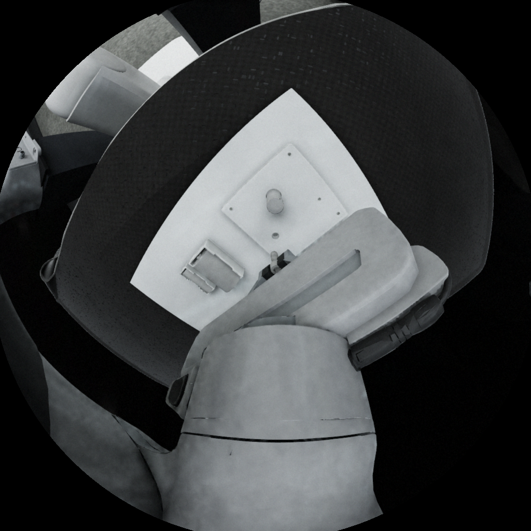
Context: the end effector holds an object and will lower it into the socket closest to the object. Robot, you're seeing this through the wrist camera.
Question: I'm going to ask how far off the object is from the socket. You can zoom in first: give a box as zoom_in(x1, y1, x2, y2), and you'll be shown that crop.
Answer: zoom_in(230, 200, 330, 300)
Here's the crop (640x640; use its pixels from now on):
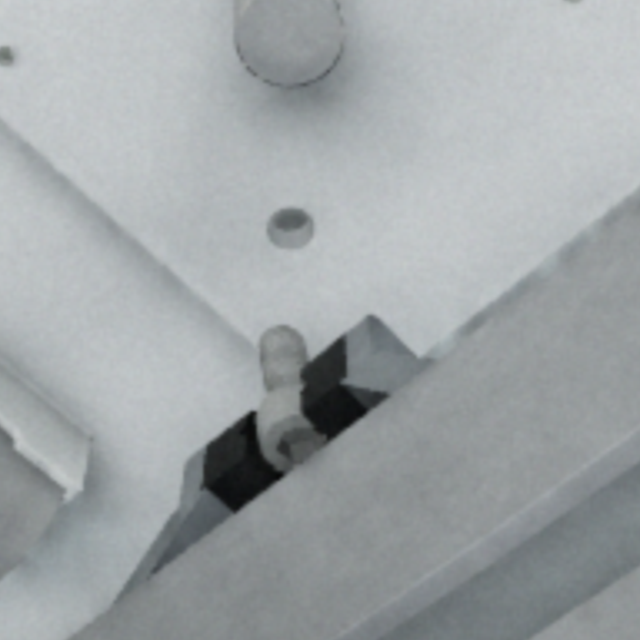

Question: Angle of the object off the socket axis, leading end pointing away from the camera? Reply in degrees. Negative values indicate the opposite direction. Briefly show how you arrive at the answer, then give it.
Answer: If it were straight, the object would be seen about 30° from end-on
It's seen about 35° from end-on
Its back end leans 35 - 30 = 5° farther from the camera, so its leading end points closer to the camera
Final answer: -5

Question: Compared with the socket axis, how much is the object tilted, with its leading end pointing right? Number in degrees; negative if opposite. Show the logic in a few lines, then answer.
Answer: Leading end at (281, 344)
20 mm back along its center line: (294, 413)
If it were straight, that would be at (285, 405)
The difference has a component of 8.5 px right
At about 6.2 px/mm, that's 8.5 / 6.2 = 1.4 mm
Its back end leans asin(1.4 / 20) = 4° that way, so its leading end points left
Final answer: -4

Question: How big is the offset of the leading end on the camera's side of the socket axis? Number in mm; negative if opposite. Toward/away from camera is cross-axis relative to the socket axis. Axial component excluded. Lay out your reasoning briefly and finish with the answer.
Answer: Leading end at (281, 344), socket at (290, 229)
Gap along the axis ≈ 27.5 mm
Pushed straight in, it lands at (276, 274)
Its miss has a component of 43.2 px farther from the camera
Scale that way ≈ 4.65 px/mm
Offset = 43.2 / 4.65 = 9.3 mm
Final answer: -9.3
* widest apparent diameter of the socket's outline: 47 px
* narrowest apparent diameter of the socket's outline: 42 px
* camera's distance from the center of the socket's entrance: 23.3 cm
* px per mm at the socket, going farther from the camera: 4.7
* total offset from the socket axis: 9.9 mm
